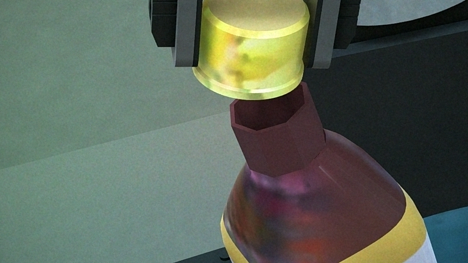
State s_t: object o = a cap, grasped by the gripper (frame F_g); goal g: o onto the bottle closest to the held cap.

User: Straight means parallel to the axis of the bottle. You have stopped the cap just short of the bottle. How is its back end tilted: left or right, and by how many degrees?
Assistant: Right, 23°

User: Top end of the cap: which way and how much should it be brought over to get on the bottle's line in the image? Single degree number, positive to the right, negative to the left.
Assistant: -23°

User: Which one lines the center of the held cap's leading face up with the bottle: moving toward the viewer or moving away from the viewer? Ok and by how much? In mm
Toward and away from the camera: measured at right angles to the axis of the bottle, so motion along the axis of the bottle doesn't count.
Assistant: 13 mm away

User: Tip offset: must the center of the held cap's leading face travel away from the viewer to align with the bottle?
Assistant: Yes

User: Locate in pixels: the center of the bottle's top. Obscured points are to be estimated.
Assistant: [268, 103]

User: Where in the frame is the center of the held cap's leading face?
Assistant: [247, 69]

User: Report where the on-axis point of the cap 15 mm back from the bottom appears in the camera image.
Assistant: [252, 27]

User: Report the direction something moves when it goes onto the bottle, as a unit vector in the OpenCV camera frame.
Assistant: [0.31, 0.73, 0.61]

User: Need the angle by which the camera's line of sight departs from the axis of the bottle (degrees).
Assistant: 53

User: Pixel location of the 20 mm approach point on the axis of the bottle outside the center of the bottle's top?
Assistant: [249, 55]

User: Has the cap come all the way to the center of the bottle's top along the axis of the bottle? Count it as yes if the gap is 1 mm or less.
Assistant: No

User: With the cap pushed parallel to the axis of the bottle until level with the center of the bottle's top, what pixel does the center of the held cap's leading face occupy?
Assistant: [271, 129]
